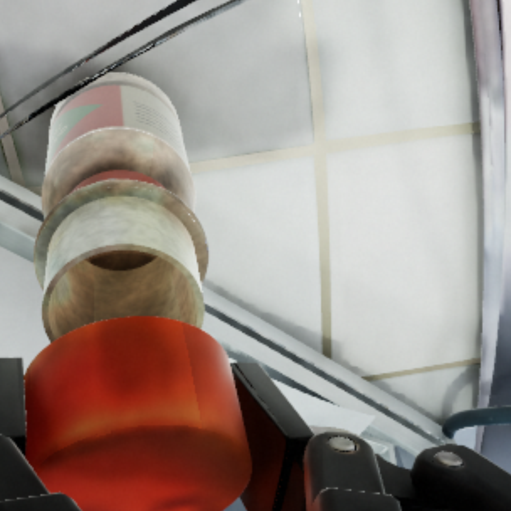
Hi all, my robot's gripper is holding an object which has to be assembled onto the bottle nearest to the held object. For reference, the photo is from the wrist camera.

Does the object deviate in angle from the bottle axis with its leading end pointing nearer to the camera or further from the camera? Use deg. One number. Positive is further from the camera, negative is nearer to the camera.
-13.2
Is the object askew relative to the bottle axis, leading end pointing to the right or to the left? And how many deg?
5.0 degrees left
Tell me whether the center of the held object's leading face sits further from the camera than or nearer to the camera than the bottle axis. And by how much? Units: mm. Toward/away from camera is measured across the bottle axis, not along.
1.8 mm nearer
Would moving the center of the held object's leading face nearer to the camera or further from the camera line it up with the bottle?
Further
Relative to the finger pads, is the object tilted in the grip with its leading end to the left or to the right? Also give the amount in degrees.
1.2 degrees left
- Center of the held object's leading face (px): (126,385)
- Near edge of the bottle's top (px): (120,243)
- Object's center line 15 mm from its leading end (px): (134,447)
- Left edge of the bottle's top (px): (41,317)
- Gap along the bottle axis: 27.2 mm
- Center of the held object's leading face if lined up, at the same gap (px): (125,391)
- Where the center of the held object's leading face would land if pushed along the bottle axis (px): (124,308)
